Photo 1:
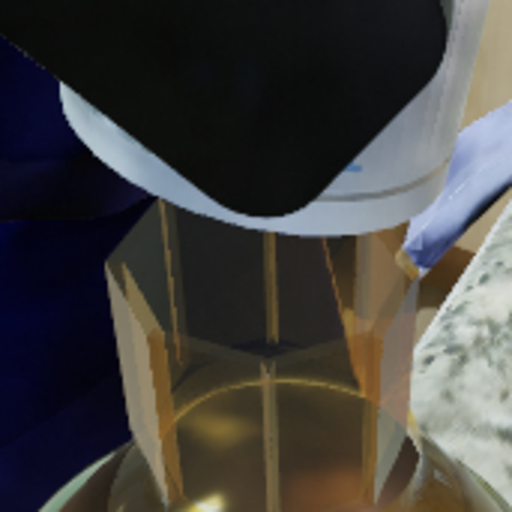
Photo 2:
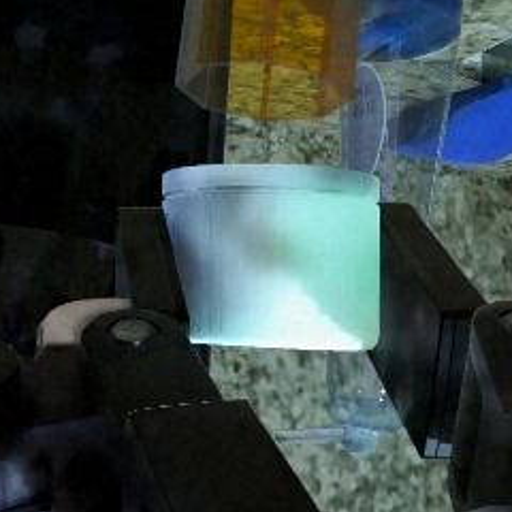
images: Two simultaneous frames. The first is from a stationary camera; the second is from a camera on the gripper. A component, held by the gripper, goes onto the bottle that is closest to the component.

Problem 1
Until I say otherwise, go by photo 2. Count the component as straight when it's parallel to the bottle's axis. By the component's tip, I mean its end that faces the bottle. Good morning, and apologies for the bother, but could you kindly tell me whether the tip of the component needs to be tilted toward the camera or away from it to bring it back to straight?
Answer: Away
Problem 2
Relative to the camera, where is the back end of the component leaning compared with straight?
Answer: Away from the camera
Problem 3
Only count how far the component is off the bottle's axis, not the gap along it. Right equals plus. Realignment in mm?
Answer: -2 mm
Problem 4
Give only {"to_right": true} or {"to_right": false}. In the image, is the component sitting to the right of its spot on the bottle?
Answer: {"to_right": true}
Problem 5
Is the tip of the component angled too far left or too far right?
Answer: Too far left
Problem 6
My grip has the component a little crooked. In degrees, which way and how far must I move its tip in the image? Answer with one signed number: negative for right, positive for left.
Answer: -5°
